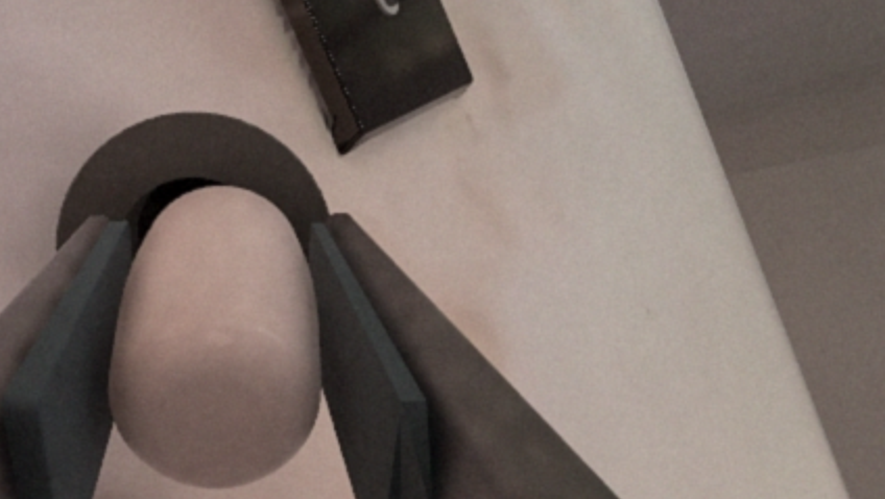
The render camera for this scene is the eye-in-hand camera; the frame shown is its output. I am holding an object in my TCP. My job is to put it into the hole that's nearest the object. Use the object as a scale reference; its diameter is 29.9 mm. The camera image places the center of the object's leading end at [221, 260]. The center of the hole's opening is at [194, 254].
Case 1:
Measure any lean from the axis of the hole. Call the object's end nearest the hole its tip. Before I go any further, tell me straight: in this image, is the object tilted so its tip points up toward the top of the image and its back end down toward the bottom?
Yes
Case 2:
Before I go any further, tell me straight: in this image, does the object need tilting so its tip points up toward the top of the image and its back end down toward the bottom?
No
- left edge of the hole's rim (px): [116, 254]
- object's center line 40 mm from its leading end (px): [214, 397]
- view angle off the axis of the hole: 15 degrees
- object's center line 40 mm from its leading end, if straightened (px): [213, 352]
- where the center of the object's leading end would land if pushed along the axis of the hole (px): [222, 255]
